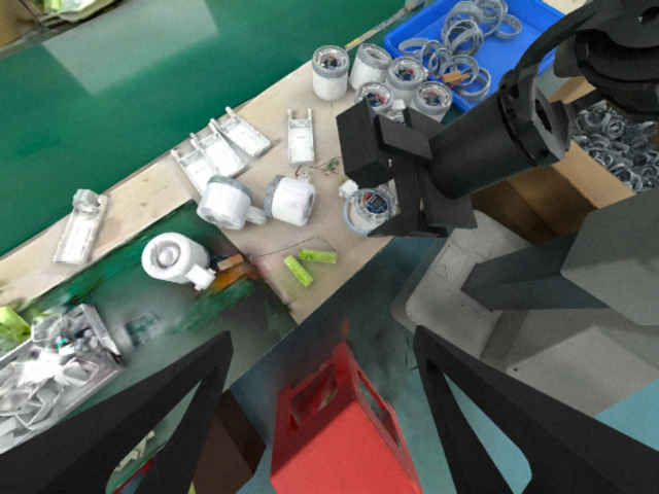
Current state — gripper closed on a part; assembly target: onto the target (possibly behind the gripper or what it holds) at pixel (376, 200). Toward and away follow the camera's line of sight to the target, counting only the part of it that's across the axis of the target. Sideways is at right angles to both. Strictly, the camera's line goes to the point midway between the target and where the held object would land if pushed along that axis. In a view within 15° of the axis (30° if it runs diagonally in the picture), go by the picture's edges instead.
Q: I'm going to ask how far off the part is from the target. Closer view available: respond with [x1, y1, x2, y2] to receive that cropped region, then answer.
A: [300, 170, 440, 310]
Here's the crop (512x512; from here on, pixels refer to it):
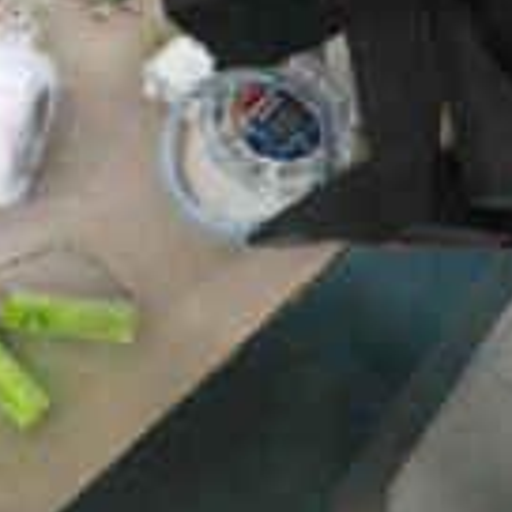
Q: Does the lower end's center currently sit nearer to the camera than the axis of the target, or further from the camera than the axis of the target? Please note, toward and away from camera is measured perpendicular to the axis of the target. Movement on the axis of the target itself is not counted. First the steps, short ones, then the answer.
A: Lower end at (244, 159), target at (282, 112)
Gap along the axis ≈ 6.6 mm
Pushed straight on, it lands at (241, 167)
Its miss has a component of 66.5 px nearer to the camera
Scale that way ≈ 2.58 px/mm
Offset = 66.5 / 2.58 = 25.8 mm
Answer: Nearer
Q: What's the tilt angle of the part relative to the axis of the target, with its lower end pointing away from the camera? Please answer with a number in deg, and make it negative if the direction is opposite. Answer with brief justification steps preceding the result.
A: If it were straight, the part would be seen about 27° from end-on
It's seen about 20° from end-on
Its tail end leans 27 - 20 = 7° nearer to the camera, so its lower end points further from the camera
Answer: +7
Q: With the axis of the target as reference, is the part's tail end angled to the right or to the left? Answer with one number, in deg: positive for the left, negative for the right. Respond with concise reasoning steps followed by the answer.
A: Lower end at (244, 159)
10 mm back along its center line: (247, 148)
If it were straight, that would be at (250, 146)
The difference has a component of 1.6 px to the left
At about 3.07 px/mm, that's 1.6 / 3.07 = 0.5 mm
Its tail end leans asin(0.5 / 10) = 3° that way, so its lower end points to the right
Answer: +3
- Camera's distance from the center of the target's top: 30.7 cm
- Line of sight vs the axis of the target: 31°
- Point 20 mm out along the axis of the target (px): (296, 83)
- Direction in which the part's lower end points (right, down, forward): [0.08, 0.19, 0.98]
